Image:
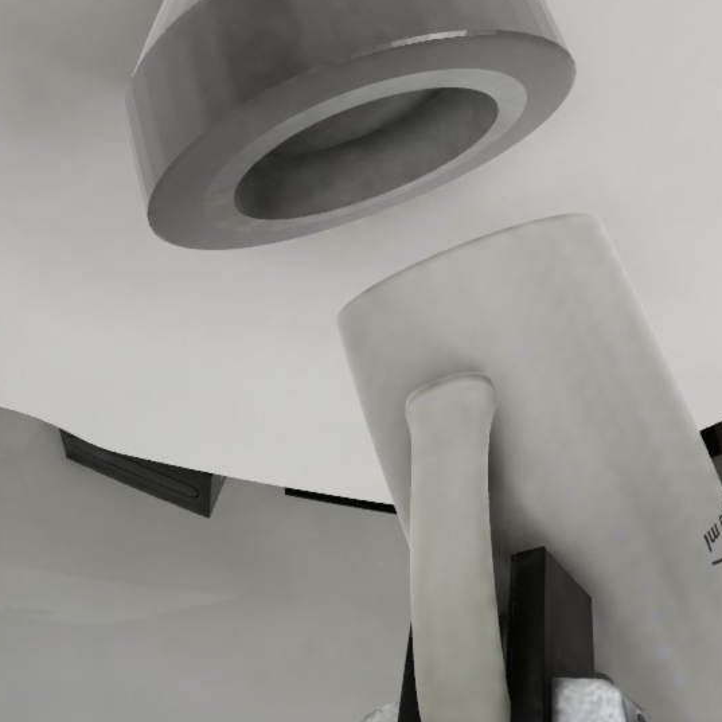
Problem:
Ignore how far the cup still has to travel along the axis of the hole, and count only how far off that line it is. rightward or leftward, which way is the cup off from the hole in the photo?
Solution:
rightward
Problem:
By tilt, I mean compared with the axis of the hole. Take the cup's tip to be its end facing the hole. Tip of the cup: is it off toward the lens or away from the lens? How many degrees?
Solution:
Away from the lens, 2°
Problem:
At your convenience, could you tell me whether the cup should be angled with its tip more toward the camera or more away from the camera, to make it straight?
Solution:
Toward
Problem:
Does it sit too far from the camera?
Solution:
No.
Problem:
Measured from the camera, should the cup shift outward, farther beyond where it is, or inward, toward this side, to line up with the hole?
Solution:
Outward
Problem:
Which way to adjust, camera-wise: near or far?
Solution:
Far.
